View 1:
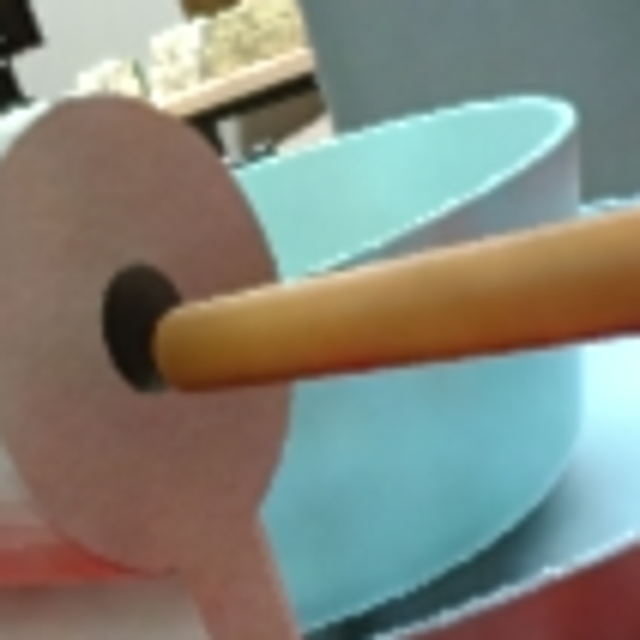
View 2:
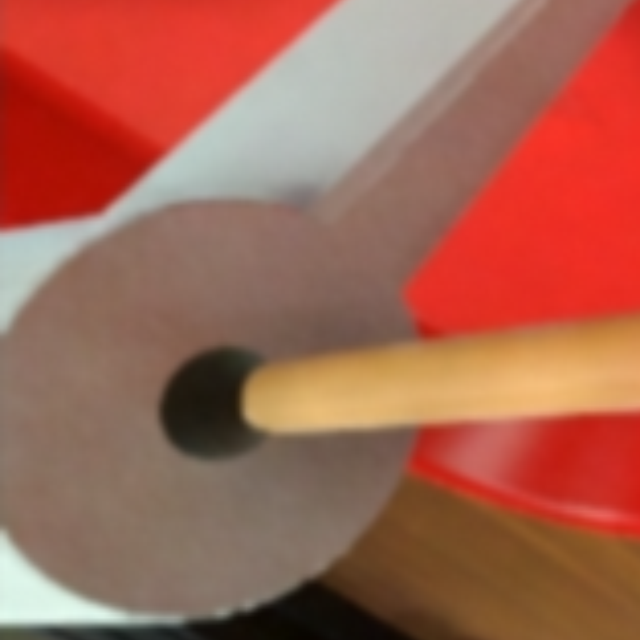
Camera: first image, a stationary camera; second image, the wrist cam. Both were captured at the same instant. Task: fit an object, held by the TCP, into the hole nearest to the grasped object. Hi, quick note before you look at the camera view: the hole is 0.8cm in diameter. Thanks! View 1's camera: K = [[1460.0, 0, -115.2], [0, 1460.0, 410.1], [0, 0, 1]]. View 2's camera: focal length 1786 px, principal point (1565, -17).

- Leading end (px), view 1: (174, 353)
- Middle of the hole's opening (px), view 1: (147, 328)
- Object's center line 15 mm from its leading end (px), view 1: (410, 312)
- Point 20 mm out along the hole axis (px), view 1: (461, 262)
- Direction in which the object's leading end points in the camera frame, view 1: [-0.63, 0.11, 0.77]
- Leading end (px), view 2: (273, 396)
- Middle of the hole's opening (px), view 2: (223, 403)
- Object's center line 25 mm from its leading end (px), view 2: (503, 373)
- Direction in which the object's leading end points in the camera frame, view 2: [-0.90, 0.16, 0.41]
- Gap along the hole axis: 2.4 mm
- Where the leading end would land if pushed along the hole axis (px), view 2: (253, 398)
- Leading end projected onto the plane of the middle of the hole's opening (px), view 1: (142, 359)
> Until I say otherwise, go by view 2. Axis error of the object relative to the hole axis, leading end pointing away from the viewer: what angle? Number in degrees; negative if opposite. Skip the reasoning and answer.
-0.5
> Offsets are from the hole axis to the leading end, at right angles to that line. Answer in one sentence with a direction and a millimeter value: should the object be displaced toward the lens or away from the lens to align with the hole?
It should be displaced 2.0 mm toward the lens.
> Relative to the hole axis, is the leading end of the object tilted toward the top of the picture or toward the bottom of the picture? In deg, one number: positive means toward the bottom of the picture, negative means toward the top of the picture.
0.4
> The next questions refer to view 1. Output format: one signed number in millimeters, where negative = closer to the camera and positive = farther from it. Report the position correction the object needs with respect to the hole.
1.0
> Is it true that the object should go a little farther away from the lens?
Yes
